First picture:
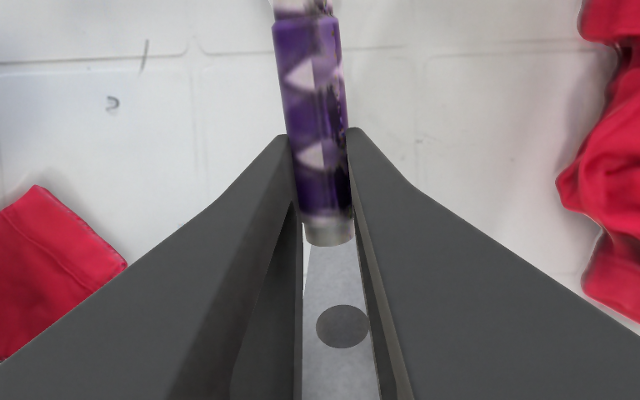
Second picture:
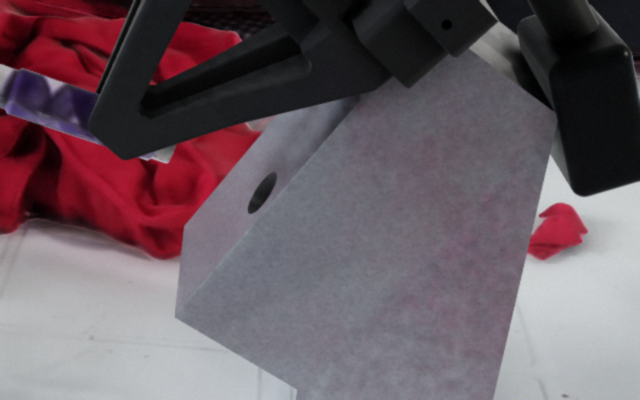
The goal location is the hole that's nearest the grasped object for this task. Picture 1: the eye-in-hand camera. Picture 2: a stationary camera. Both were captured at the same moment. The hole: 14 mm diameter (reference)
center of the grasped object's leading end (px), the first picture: (330, 235)
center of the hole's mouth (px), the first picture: (342, 325)
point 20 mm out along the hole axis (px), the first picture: (336, 271)
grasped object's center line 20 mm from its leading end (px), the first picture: (320, 151)
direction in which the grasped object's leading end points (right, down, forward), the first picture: [0.12, 0.92, 0.36]
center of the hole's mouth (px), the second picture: (262, 192)
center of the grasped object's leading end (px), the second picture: (173, 144)
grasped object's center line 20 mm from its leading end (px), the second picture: (104, 121)
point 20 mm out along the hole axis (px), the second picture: (205, 155)
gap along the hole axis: 29 mm
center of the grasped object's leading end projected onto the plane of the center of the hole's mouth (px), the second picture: (258, 199)
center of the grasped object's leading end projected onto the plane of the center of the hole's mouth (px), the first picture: (340, 319)

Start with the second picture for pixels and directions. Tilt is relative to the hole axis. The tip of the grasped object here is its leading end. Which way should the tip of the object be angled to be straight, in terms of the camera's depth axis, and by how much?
Away from the camera, 4°

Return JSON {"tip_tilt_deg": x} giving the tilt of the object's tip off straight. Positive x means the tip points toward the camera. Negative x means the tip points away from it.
{"tip_tilt_deg": 4}

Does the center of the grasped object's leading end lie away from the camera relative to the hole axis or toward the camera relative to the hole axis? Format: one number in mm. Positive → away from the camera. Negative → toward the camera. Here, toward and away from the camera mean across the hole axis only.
0

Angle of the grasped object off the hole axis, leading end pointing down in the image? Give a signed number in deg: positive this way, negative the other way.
-14

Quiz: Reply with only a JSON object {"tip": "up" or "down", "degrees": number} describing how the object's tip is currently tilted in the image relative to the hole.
{"tip": "up", "degrees": 14}

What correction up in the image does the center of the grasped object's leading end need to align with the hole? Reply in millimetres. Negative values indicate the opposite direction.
2

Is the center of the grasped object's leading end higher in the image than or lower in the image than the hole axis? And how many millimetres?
2 mm lower

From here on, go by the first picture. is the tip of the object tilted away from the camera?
no

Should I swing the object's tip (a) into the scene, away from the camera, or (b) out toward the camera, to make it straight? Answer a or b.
a
